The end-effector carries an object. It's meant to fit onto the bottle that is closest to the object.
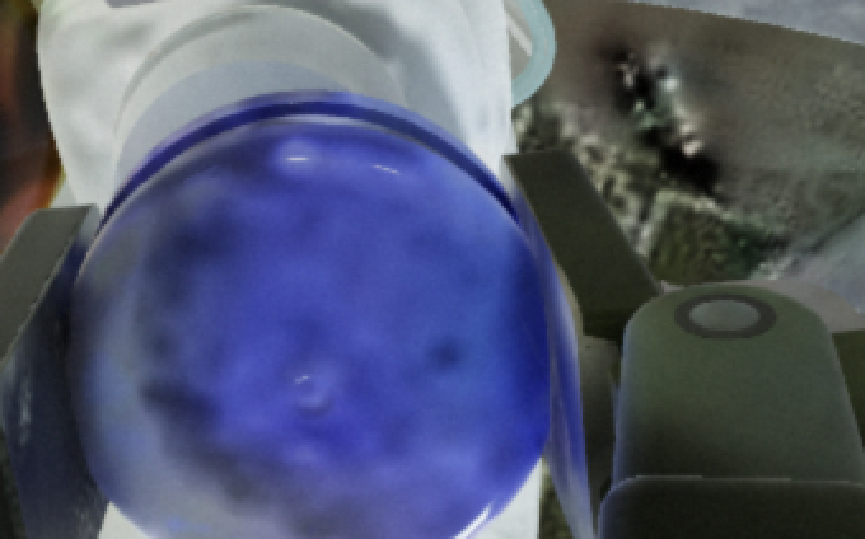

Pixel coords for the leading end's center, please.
(310, 305)

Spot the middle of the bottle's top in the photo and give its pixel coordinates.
(259, 202)

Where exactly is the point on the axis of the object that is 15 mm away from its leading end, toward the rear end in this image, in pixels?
(311, 391)

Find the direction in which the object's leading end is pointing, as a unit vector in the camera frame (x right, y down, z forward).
[0.00, -0.25, 0.97]

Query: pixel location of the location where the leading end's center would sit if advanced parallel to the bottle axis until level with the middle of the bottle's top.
(309, 219)

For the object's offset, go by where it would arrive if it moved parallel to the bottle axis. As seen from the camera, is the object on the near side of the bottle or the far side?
far

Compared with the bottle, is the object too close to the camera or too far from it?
Too far

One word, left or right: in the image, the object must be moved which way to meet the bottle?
left

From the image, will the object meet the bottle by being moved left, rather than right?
Yes
